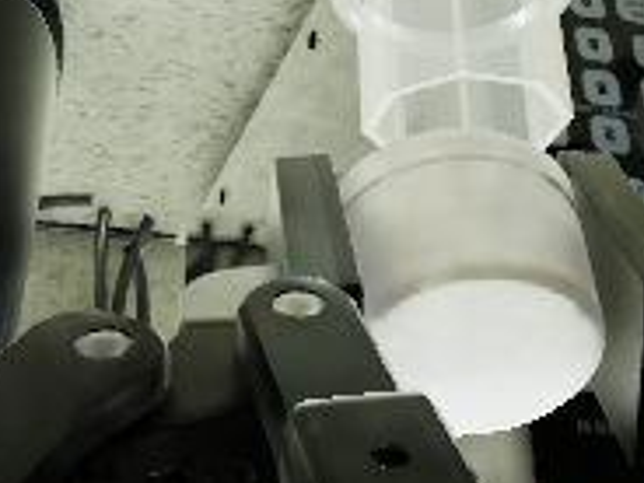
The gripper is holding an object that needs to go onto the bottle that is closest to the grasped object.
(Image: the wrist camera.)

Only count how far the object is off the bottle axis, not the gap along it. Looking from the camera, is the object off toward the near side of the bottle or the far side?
Far side
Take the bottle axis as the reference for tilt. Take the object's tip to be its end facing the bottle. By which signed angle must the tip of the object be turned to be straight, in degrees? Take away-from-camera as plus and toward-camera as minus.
-16°
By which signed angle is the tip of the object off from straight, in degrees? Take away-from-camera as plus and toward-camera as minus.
+16°
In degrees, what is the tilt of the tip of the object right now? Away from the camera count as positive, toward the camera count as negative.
+16°
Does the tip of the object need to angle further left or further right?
Further right
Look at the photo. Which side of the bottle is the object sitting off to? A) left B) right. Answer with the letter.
A
